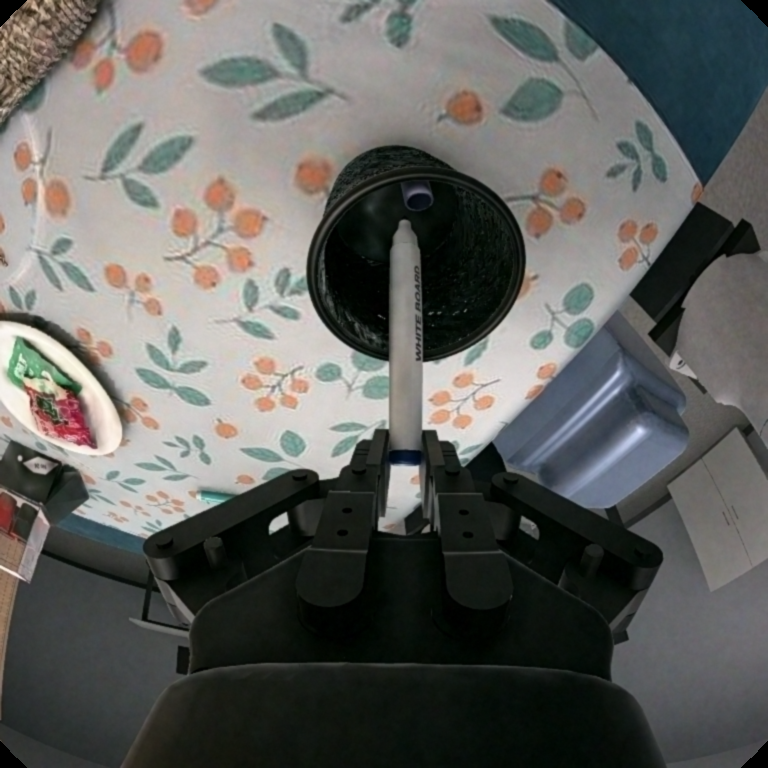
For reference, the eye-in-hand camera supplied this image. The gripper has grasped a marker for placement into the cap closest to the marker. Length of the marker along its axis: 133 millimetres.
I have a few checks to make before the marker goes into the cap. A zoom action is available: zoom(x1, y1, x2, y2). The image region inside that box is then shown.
zoom(350, 160, 450, 260)
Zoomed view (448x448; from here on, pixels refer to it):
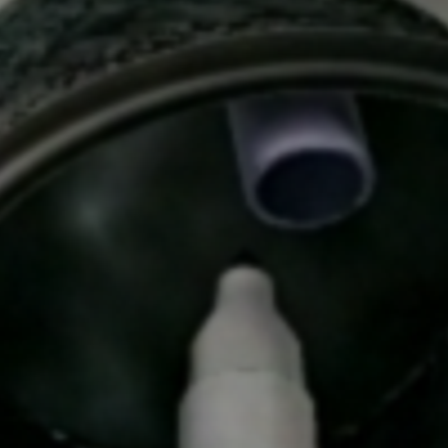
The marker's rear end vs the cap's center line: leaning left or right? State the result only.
Left
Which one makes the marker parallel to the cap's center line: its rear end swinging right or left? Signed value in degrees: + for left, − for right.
-7
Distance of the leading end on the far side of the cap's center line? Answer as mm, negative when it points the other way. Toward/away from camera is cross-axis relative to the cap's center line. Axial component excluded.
6
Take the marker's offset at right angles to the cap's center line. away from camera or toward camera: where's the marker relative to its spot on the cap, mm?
away from camera, 6 mm
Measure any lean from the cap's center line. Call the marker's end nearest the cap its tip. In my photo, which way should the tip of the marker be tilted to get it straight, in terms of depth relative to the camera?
Toward the camera
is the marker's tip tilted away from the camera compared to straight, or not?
yes
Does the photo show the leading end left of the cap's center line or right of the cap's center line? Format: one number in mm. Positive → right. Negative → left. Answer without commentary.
-10
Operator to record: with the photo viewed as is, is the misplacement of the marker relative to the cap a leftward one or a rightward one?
Leftward
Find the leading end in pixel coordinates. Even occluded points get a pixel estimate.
[244, 250]
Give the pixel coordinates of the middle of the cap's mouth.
[310, 187]
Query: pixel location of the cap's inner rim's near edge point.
[303, 151]
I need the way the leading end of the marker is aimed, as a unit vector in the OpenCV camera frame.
[0.02, -0.95, 0.30]
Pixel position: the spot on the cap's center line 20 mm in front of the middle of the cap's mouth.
[339, 312]
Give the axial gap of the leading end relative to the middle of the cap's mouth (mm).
3 mm
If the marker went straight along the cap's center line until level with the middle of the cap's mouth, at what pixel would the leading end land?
[240, 232]
